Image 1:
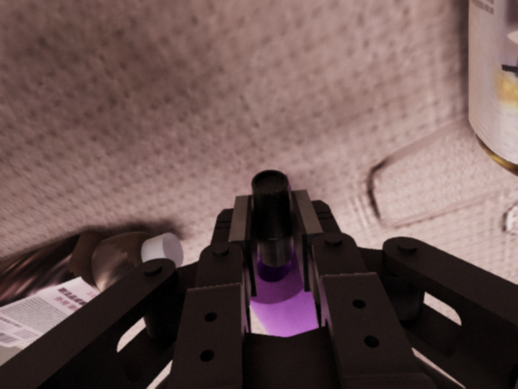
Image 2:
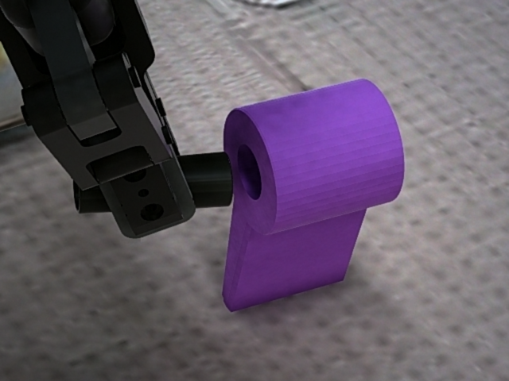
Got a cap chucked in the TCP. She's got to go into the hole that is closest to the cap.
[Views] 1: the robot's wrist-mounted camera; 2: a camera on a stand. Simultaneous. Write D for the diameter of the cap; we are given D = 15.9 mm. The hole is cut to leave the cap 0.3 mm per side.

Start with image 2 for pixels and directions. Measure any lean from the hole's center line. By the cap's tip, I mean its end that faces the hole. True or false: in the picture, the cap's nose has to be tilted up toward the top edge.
True
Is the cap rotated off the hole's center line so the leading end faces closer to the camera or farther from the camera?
Closer
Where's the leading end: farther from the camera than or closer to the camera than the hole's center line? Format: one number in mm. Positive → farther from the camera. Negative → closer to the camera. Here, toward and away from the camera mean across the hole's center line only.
4.1
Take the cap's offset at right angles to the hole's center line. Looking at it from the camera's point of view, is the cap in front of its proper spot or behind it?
behind
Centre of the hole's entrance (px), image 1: (273, 266)
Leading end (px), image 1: (275, 252)
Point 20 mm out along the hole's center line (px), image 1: (261, 239)
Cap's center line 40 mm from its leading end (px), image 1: (270, 188)
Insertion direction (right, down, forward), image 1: [0.29, 0.70, 0.66]
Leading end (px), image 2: (227, 178)
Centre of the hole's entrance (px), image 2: (249, 172)
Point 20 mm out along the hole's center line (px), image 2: (185, 188)
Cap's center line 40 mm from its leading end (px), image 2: (89, 189)
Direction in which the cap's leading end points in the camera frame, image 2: [0.97, -0.08, 0.23]
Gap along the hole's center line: 5.6 mm
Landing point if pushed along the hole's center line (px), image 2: (244, 174)
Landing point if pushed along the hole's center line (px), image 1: (278, 259)
